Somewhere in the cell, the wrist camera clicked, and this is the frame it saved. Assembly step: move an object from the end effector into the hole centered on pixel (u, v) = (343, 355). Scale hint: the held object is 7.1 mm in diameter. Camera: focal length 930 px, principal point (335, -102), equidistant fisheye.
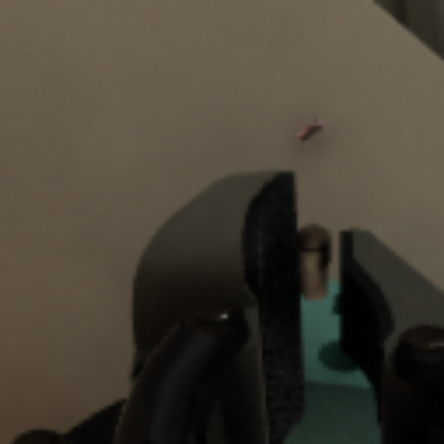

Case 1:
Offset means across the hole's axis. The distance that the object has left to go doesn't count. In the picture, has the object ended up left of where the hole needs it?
Yes

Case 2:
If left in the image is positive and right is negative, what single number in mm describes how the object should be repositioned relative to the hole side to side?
-7.0 mm
